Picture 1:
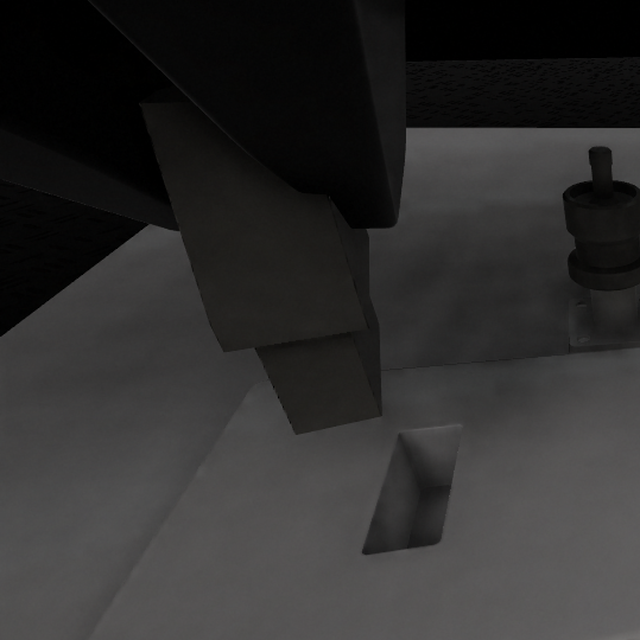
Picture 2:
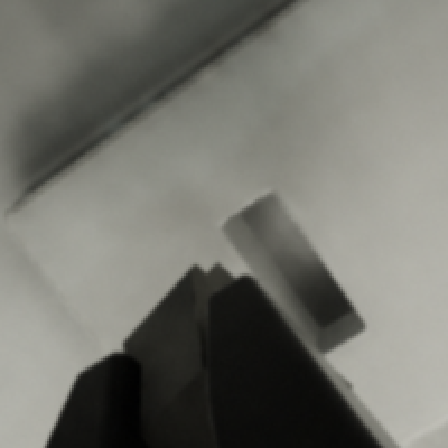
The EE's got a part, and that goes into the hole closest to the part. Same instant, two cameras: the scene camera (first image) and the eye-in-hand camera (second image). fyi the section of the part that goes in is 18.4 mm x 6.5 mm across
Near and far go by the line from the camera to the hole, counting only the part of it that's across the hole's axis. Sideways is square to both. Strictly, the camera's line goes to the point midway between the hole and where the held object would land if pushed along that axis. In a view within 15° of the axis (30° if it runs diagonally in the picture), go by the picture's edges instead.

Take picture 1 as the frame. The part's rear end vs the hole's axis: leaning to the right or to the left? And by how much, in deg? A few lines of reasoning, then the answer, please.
Leading end at [342, 372]
10 mm back along its center line: [307, 279]
If it were straight, that would be at [305, 282]
The difference has a component of 2.7 px to the right
At about 13.5 px/mm, that's 2.7 / 13.5 = 0.2 mm
Its rear end leans asin(0.2 / 10) = 1° that way, so its leading end points to the left
Final answer: right, 1°

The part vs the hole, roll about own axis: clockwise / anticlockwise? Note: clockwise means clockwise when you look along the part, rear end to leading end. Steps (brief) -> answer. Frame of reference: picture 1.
Across its leading end, its midline runs from [303, 379] to [380, 365]
Matched to the hole, that would run from [305, 375] to [379, 368]
So it's rolled about 13° anticlockwise
Final answer: anticlockwise

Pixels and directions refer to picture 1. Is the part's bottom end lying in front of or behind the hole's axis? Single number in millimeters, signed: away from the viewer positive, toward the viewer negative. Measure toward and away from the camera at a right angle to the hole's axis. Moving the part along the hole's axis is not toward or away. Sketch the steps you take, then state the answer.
Picture 1: leading end at [342, 372], hole at [417, 481]
Picture 2: leading end at [264, 347], hole at [294, 277]
Let g be the gap along the axis, d the offset away from picture 1's camera, and s the offset to the right in picture 1
s ≈ -2.6 mm
In picture 1 it looks 12.7 mm out along the axis: 0.74 g + 0.67 d + 0.01 s = 12.7
In picture 2 it looks -0.4 mm across the axis (right is positive): -0.97 d + 0.24 s = -0.4
Solving: g = 17.4 mm, d = -0.2 mm
Final answer: -0.2

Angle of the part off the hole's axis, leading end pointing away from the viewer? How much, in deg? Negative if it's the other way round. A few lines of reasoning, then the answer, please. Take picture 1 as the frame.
If it were straight, the part would be seen about 58° from end-on
It's seen about 61° from end-on
Its rear end leans 61 - 58 = 3° away from the viewer, so its leading end points toward the viewer
Final answer: -3

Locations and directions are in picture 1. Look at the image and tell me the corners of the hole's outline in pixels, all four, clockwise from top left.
[399, 430], [462, 423], [439, 542], [360, 554]

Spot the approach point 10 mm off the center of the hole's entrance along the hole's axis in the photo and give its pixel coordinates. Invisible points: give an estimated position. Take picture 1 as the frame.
[393, 417]

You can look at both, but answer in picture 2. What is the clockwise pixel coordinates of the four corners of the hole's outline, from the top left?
[218, 224], [272, 188], [367, 327], [314, 360]

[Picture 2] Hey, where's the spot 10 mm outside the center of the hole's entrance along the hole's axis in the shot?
[284, 303]

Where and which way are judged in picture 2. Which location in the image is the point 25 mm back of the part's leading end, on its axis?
[215, 444]

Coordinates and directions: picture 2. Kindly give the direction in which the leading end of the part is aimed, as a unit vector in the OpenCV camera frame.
[0.09, -0.33, 0.94]

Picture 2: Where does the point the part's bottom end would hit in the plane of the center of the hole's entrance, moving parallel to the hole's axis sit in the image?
[283, 296]

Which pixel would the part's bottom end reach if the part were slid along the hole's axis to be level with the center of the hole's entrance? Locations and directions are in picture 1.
[393, 492]
